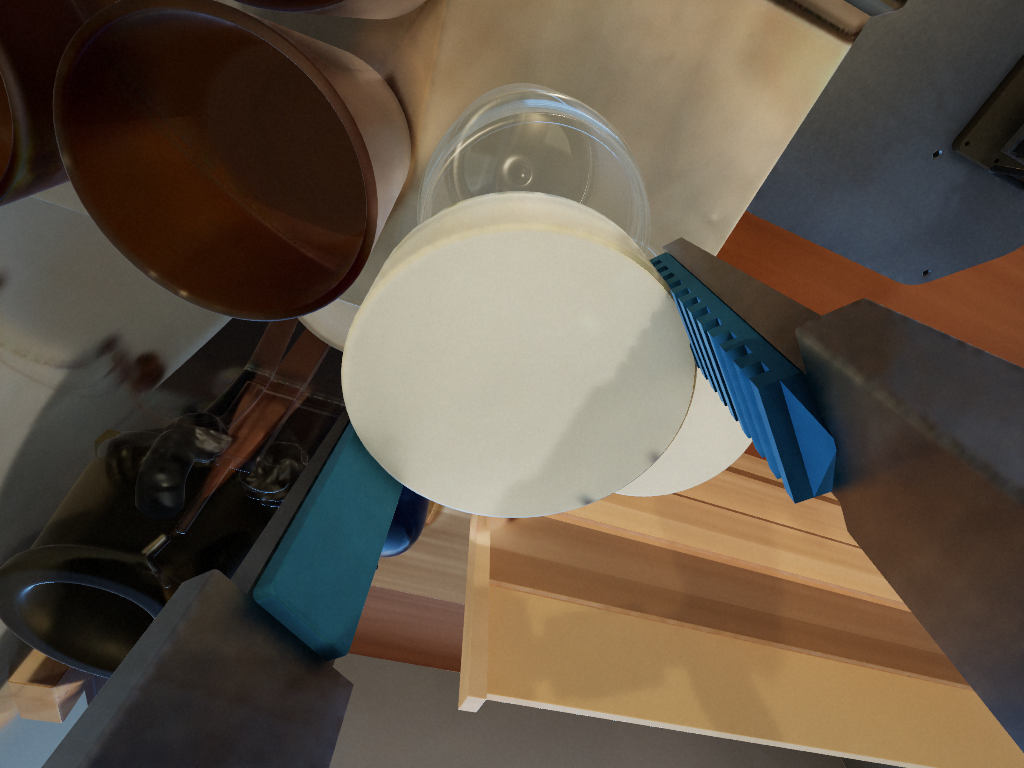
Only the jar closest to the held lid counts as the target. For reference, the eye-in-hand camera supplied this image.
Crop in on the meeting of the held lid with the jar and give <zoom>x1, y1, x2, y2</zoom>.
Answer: <zoom>330, 0, 850, 520</zoom>
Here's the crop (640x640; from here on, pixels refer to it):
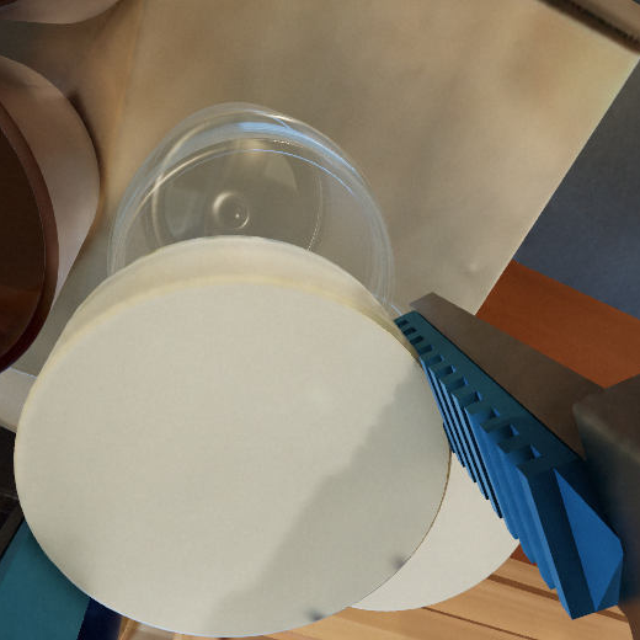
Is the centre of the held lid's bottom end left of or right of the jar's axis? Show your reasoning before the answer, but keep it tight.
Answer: Leading end at (229, 424), jar at (252, 300)
Gap along the axis ≈ 26.1 mm
Pushed straight on, it lands at (225, 363)
Its miss has a component of 33.6 px left
Scale that way ≈ 4.97 px/mm
Offset = 33.6 / 4.97 = 6.8 mm
=> left
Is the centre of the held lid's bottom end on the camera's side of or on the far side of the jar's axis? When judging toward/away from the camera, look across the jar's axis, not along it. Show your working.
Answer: Leading end at (229, 424), jar at (252, 300)
Gap along the axis ≈ 26.1 mm
Pushed straight on, it lands at (225, 363)
Its miss has a component of 58.8 px away from the camera
Scale that way ≈ 4.78 px/mm
Offset = 58.8 / 4.78 = 12.3 mm
=> far side
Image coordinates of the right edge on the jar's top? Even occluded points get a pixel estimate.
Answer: (396, 281)
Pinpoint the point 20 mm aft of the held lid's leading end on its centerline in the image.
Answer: (234, 493)
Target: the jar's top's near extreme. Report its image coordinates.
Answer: (236, 137)
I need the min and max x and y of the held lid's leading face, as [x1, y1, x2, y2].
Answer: [46, 234, 408, 557]
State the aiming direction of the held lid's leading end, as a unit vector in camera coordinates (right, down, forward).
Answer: [-0.03, -0.56, 0.83]
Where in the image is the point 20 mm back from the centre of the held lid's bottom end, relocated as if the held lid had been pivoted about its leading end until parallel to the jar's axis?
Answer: (233, 492)
